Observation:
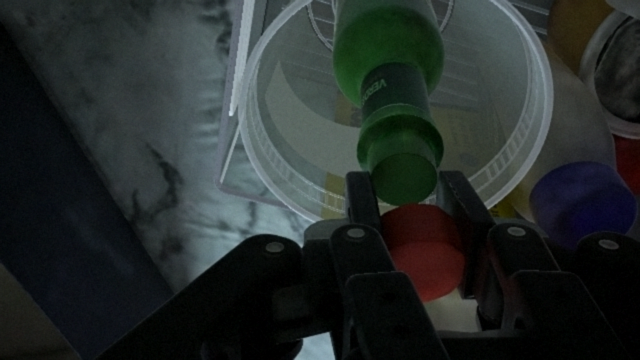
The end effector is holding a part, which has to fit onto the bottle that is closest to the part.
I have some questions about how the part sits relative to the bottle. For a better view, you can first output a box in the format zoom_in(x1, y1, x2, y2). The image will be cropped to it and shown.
zoom_in(320, 110, 500, 290)
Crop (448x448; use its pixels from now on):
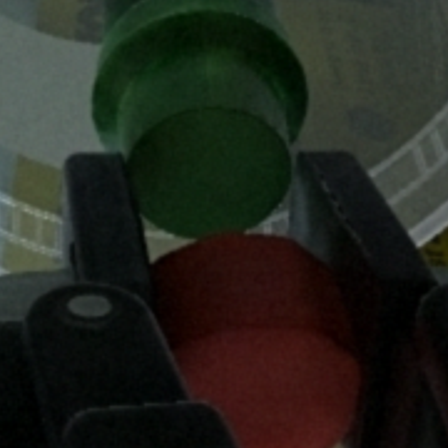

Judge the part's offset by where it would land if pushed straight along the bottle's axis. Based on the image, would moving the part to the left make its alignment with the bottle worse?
No

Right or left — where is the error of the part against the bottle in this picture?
Right

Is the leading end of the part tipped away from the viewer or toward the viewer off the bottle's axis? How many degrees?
0°

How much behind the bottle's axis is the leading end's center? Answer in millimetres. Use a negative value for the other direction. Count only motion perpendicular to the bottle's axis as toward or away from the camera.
3

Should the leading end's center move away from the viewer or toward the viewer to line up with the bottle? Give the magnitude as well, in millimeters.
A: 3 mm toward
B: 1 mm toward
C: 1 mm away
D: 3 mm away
A
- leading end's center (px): (229, 312)
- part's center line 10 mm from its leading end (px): (245, 376)
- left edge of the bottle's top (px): (123, 186)
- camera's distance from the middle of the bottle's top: 16.9 cm
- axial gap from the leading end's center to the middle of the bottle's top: 21 mm
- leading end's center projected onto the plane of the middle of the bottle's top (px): (216, 195)
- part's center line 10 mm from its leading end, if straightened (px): (237, 377)
